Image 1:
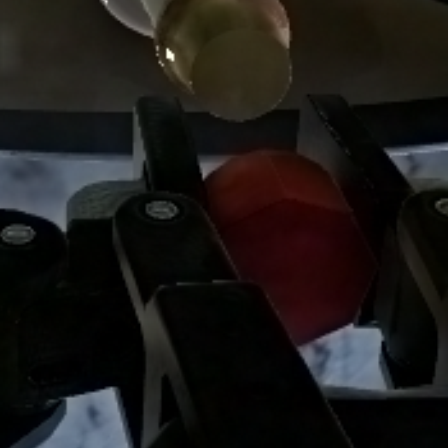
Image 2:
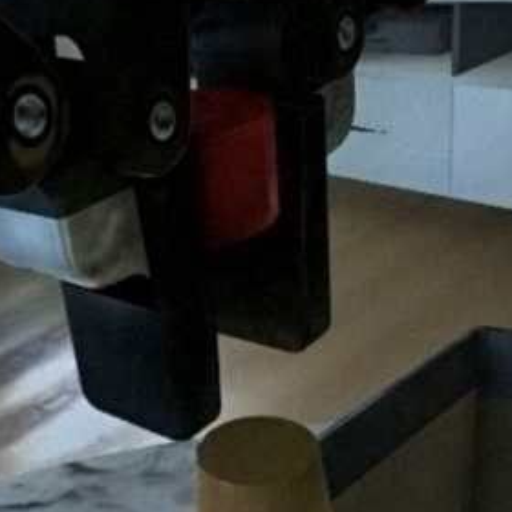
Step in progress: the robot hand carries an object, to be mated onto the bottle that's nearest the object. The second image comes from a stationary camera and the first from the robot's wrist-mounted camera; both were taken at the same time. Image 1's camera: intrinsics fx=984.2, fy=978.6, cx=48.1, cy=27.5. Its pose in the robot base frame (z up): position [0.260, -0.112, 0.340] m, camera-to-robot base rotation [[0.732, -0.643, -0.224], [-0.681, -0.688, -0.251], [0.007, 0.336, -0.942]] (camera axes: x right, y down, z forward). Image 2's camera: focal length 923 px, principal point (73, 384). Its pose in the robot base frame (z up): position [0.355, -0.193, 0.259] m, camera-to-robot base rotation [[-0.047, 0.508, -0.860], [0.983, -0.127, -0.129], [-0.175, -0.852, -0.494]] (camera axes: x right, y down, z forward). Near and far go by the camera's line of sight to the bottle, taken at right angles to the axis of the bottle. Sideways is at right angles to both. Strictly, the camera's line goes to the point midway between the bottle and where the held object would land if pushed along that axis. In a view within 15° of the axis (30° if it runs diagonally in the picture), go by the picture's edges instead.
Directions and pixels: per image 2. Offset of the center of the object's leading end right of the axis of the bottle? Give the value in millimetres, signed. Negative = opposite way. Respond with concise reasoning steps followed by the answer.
Leading end at (192, 217), bottle at (256, 448)
Gap along the axis ≈ 34.4 mm
Pushed straight on, it lands at (216, 423)
Its miss has a component of 36.9 px left
Scale that way ≈ 6.62 px/mm
Offset = 36.9 / 6.62 = 5.6 mm
Final answer: -5.6
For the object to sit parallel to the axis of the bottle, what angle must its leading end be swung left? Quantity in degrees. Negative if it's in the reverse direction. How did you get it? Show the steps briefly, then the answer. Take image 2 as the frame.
Leading end at (192, 217)
10 mm back along its center line: (184, 147)
If it were straight, that would be at (183, 147)
The difference has a component of 0.6 px right
At about 7.58 px/mm, that's 0.6 / 7.58 = 0.1 mm
Its back end leans asin(0.1 / 10) = 1° that way, so its leading end points left
Final answer: -1
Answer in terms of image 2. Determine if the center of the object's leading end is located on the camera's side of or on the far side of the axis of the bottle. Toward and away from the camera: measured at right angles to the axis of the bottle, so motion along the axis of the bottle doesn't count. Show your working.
Image 2: leading end at (192, 217), bottle at (256, 448)
Image 1: leading end at (265, 220), bottle at (241, 75)
Let g be the gap along the axis, d the offset away from image 2's camera, and s the offset to the right in image 2
s ≈ -5.6 mm
In image 2 it looks 32.6 mm out along the axis: 0.82 g + 0.58 d + 0.01 s = 32.6
In image 1 it looks -6.5 mm across the axis (right is positive): -0.98 d - 0.21 s = -6.5
Solving: g = 34.3 mm, d = 7.8 mm
Final answer: Far side
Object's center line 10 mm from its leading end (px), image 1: (281, 257)
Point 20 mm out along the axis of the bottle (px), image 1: (265, 122)
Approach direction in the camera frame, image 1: [-0.01, -0.34, 0.94]
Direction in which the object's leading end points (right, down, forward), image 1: [-0.01, -0.32, 0.95]
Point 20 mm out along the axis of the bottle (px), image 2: (245, 330)
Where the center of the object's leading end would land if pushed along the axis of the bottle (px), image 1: (224, 122)
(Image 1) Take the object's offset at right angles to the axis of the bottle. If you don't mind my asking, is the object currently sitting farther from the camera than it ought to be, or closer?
farther
